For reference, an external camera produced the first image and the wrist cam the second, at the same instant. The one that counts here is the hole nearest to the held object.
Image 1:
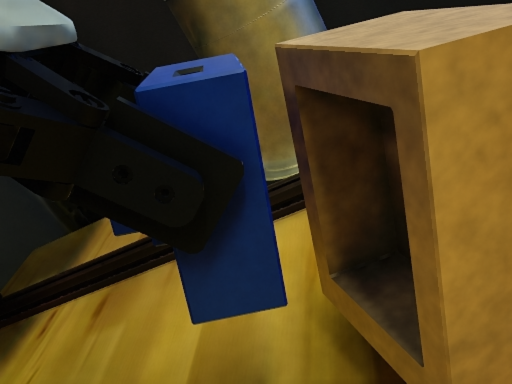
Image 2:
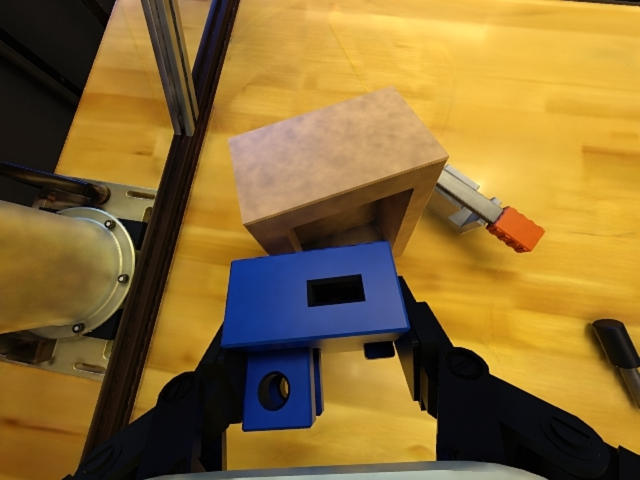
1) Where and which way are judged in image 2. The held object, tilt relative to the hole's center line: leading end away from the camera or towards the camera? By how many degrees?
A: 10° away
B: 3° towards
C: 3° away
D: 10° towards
C
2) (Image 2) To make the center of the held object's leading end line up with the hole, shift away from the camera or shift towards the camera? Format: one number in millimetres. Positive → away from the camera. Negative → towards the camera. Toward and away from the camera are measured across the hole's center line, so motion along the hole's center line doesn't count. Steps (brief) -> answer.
Image 2: leading end at [321, 282], hole at [350, 245]
Image 1: leading end at [259, 169], hole at [353, 214]
Let g be the gap along the axis, d the offset away from image 2's camera, and s the offset to the right in image 2
s ≈ -23.2 mm
In image 2 it looks 12.2 mm out along the axis: 0.92 g + 0.4 d + 0.03 s = 12.2
In image 1 it looks -26.1 mm across the axis (down is positive): 0.92 d + 0.39 s = -26.1
Solving: g = 22.1 mm, d = -18.5 mm
Final answer: +18.5
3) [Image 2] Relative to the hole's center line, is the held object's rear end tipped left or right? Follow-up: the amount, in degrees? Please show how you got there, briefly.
Leading end at [321, 282]
50 mm back along its center line: [329, 395]
If it were straight, that would be at [355, 389]
The difference has a component of 25.4 px left
At about 2.33 px/mm, that's 25.4 / 2.33 = 10.9 mm
Its rear end leans asin(10.9 / 50) = 13° that way, so its leading end points right
Final answer: 13° left
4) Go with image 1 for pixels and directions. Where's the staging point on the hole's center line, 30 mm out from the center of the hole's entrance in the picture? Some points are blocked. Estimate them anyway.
[271, 242]
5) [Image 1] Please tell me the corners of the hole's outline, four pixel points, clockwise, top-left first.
[294, 84], [392, 107], [424, 369], [329, 277]
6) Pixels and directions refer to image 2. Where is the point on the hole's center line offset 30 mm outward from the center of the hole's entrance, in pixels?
[368, 289]
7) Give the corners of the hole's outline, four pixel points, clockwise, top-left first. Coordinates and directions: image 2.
[284, 230], [414, 187], [390, 253], [311, 280]
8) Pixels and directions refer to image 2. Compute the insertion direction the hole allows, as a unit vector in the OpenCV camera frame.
[-0.29, -0.84, 0.46]
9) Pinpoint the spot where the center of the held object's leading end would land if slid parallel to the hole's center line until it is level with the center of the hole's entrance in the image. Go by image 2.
[309, 246]
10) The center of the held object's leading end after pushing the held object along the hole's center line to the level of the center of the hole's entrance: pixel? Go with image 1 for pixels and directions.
[315, 151]
